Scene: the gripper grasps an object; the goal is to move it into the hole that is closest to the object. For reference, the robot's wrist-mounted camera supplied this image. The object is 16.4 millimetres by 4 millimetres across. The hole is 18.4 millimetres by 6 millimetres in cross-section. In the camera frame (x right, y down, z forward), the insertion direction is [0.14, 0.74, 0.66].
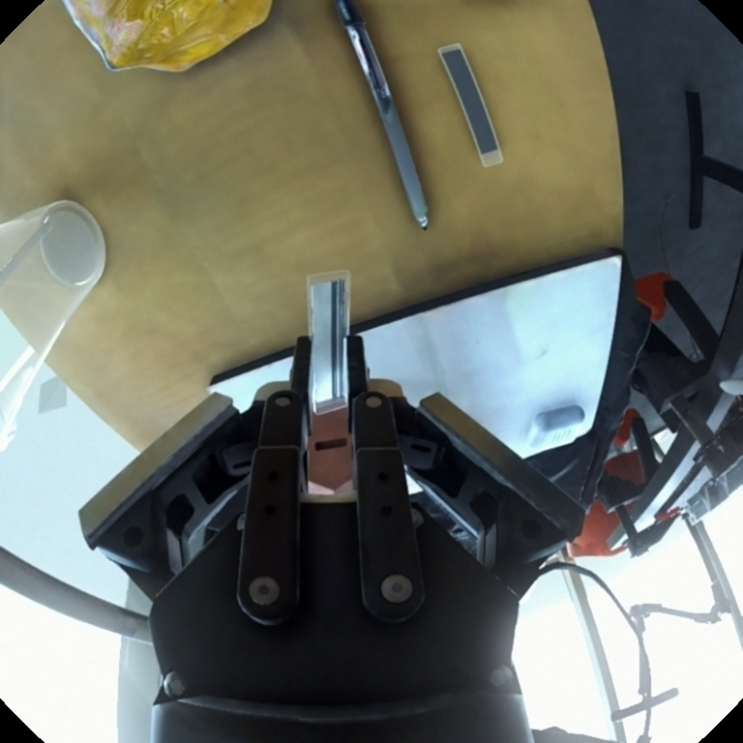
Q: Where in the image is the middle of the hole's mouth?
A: [330, 444]
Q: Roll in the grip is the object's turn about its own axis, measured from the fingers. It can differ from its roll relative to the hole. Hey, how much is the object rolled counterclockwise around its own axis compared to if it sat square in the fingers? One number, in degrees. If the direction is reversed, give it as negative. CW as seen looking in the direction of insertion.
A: 23
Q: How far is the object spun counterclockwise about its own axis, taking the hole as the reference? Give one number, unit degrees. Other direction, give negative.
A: 21
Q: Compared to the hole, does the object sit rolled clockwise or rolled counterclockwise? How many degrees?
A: counterclockwise, 21 deg
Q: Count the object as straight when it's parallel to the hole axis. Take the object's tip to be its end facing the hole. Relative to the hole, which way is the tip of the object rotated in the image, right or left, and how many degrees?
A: Left, 12 degrees
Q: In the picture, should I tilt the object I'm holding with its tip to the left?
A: No
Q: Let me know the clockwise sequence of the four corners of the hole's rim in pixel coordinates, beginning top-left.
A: [314, 442], [346, 437], [347, 446], [314, 451]
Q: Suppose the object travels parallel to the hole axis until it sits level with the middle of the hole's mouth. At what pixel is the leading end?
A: [344, 448]
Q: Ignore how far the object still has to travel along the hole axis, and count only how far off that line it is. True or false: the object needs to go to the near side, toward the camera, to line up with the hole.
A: False
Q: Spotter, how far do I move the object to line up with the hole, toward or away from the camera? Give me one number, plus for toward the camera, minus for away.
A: -6.0 mm
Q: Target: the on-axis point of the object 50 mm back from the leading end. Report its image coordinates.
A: [329, 314]
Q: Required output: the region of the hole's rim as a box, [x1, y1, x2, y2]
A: [314, 437, 347, 451]
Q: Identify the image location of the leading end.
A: [330, 408]
